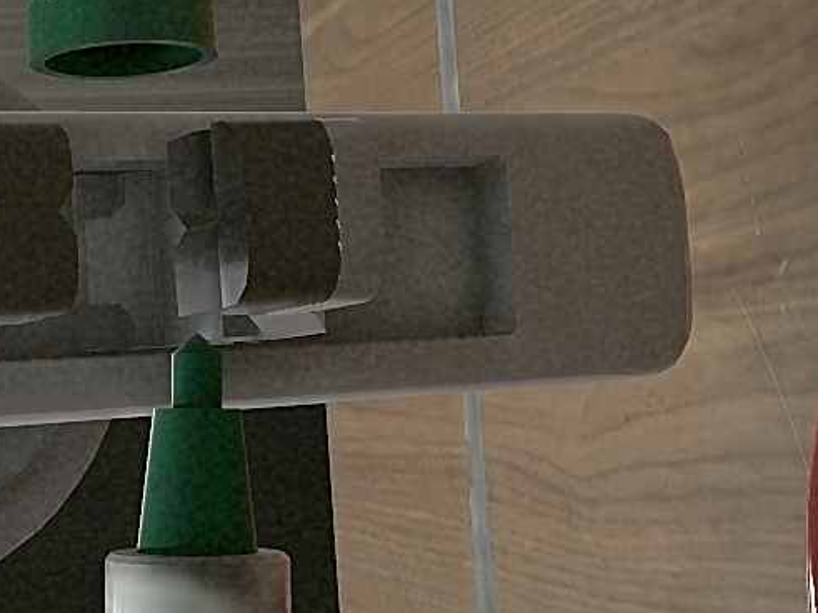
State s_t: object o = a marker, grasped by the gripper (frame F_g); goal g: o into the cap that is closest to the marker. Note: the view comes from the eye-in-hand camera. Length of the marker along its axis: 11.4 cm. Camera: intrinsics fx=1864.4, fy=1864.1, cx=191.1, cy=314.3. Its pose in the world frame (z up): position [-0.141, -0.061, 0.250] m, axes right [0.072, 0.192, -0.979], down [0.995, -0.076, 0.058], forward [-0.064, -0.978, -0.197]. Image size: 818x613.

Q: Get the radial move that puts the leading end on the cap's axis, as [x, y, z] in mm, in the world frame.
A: [0.0, -2.9, 4.7]

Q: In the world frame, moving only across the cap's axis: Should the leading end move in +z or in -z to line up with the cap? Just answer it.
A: +z

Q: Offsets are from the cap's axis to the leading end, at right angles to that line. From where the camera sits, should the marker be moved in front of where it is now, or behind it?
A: behind

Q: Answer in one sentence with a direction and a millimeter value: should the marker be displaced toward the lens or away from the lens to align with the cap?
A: It should be displaced 2.0 mm away from the lens.

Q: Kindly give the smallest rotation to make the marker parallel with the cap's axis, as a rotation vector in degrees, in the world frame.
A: [0, 3, 1]

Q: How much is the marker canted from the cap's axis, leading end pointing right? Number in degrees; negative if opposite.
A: 4

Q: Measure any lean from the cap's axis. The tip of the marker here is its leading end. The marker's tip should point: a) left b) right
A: a

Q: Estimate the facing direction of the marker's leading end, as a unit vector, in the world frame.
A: [-1.00, 0.02, -0.07]

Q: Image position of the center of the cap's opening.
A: (124, 60)

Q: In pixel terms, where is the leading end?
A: (197, 332)

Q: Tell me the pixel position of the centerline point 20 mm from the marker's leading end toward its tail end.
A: (197, 552)

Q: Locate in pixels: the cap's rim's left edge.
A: (43, 65)

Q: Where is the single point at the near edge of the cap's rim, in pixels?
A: (121, 43)

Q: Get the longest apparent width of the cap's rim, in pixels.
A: 159 px

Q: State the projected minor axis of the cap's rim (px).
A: 32 px

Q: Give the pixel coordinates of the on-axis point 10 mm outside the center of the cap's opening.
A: (130, 166)

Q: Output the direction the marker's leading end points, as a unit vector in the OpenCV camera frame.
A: [0.00, -1.00, 0.06]

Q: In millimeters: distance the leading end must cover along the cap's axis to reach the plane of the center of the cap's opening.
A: 25.9 mm

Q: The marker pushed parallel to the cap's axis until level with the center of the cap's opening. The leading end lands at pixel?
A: (179, 52)

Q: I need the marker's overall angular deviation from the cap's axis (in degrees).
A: 4°
